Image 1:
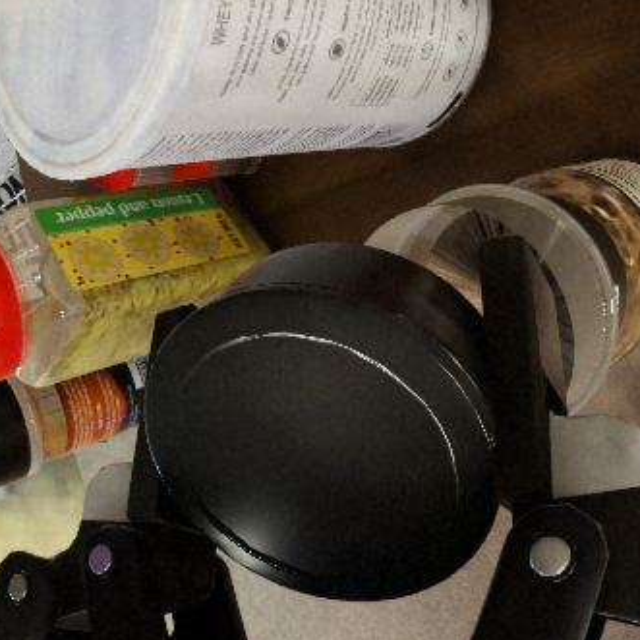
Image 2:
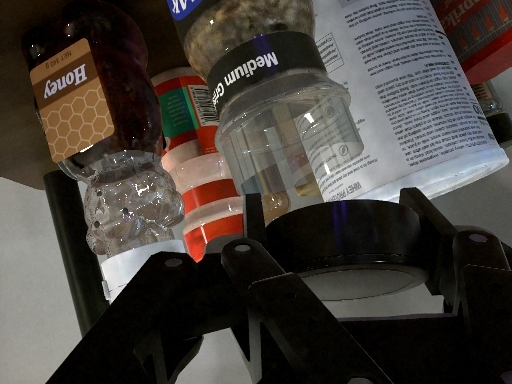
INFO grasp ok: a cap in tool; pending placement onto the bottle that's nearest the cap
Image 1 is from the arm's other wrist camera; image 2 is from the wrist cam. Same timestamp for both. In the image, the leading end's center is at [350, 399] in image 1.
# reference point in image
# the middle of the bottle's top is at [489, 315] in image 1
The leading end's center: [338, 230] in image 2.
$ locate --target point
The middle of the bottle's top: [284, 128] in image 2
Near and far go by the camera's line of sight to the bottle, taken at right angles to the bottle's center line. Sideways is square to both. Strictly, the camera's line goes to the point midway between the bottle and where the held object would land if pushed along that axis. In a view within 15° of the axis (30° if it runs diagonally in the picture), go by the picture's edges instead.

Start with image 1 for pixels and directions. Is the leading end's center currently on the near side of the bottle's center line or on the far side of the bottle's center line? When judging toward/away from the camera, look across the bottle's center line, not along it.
Far side
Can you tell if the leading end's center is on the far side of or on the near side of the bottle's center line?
Far side
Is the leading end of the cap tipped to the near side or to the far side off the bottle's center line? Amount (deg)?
Far side, 11°
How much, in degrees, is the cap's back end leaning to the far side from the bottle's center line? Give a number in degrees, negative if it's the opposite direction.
-11
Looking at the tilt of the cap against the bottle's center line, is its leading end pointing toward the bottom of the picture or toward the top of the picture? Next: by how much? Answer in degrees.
Up, 17°
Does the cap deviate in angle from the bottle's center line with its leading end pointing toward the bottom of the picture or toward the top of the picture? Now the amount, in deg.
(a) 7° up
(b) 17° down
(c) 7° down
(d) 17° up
d
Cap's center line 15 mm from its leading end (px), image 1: [317, 452]
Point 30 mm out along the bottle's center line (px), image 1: [410, 358]
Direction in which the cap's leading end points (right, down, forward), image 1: [0.32, -0.29, 0.90]
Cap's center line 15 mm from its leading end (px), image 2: [344, 273]
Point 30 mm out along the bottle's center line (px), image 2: [312, 205]
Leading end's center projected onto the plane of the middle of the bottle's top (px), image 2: [297, 121]
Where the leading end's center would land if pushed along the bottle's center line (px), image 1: [471, 332]
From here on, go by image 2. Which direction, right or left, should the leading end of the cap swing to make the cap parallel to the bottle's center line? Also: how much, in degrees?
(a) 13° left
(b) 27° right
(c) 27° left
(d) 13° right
a
